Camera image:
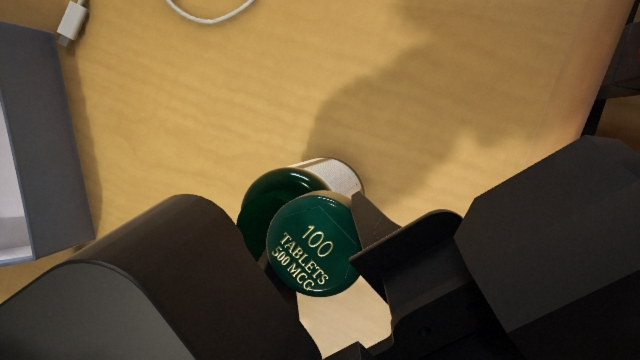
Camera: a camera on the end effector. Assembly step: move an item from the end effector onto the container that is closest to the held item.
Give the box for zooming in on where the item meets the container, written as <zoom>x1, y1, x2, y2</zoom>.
<zoom>160, 60, 460, 360</zoom>
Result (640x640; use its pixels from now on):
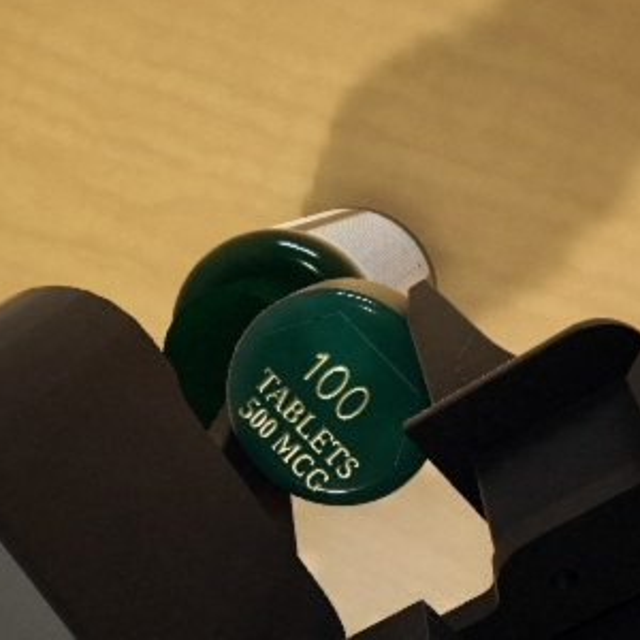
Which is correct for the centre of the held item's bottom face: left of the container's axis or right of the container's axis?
Right
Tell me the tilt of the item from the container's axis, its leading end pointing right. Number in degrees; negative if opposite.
-1
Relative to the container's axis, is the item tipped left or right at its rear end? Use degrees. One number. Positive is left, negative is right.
-1
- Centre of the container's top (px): [231, 364]
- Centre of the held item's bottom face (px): [352, 378]
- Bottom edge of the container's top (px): [232, 438]
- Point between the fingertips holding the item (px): [335, 362]
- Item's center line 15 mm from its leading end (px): [333, 397]
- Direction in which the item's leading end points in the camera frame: [0.24, -0.11, 0.96]
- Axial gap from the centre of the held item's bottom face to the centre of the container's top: 4.5 mm
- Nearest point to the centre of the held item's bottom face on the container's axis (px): [223, 369]
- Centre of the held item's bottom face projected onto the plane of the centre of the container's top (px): [358, 372]
